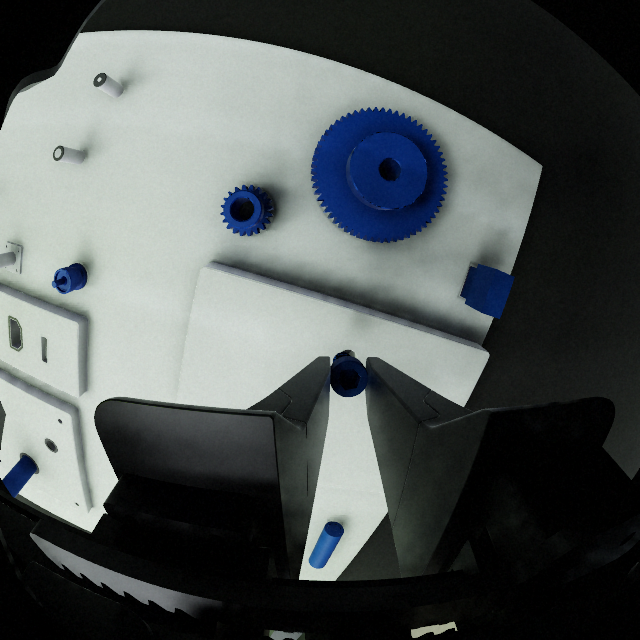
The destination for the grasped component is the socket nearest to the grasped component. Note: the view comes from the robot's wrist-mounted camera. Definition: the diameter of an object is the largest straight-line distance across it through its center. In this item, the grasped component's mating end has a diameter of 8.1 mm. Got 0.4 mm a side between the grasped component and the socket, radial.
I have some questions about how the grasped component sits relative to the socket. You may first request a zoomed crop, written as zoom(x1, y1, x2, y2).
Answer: zoom(260, 290, 400, 430)
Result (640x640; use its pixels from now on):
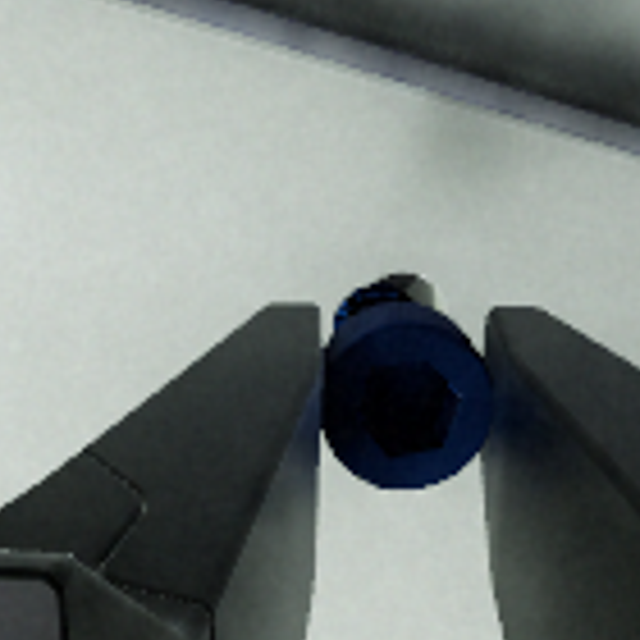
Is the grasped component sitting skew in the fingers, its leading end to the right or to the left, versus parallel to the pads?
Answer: left
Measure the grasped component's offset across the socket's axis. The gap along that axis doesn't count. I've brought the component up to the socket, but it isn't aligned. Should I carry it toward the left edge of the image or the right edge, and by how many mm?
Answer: The right edge, 2.5 mm
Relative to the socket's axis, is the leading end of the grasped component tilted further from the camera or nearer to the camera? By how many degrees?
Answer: further, 13°
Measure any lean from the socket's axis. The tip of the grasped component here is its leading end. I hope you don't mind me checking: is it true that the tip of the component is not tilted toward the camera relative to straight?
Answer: Yes
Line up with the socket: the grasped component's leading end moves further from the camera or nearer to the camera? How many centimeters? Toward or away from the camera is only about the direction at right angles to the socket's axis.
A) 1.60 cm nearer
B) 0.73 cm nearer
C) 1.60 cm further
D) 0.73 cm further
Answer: D
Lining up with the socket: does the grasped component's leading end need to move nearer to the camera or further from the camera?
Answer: further
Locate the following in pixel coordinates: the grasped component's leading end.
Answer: (376, 326)
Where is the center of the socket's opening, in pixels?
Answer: (400, 314)
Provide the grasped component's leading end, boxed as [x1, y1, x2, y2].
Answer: [331, 282, 421, 370]
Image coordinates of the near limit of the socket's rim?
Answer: (387, 276)
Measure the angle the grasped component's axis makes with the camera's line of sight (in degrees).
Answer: 13°
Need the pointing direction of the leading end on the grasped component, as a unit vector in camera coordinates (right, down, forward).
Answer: [-0.01, -0.08, 1.00]
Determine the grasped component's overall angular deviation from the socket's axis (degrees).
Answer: 13°
